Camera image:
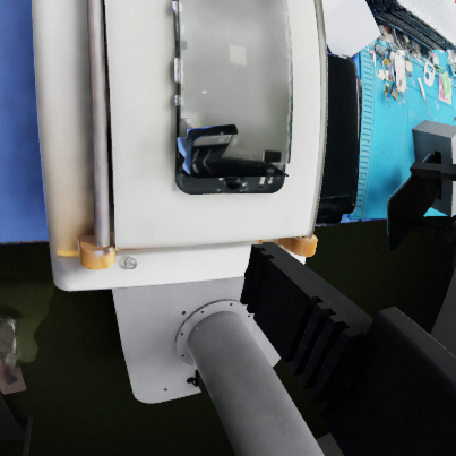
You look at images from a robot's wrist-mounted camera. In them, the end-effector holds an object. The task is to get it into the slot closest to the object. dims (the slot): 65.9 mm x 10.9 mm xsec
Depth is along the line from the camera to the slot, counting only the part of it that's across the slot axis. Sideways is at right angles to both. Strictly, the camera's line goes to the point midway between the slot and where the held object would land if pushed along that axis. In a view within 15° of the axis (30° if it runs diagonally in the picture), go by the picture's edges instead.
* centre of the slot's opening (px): [438, 176]
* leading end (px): [434, 176]
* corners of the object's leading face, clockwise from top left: [430, 153], [435, 154], [436, 197], [432, 196]
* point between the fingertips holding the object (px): [413, 197]
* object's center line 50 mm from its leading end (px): [419, 194]
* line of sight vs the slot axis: 38°
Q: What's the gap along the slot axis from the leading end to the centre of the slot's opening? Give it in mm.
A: Hard to tell from this far: about 0 to 45 mm. A closer look would help.
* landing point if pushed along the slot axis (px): [442, 168]
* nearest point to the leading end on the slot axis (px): [430, 184]
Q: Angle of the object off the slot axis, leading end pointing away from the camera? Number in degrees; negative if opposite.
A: 5
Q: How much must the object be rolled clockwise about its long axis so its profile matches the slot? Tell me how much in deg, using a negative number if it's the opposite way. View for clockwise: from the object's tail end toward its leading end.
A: 0
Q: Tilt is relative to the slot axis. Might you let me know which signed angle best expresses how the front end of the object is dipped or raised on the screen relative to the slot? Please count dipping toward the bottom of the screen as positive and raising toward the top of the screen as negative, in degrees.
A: -5°
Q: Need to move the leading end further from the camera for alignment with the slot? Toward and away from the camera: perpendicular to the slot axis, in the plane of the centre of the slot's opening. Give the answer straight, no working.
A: yes
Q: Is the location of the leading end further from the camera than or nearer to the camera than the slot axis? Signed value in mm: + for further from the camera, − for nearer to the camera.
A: -14.0
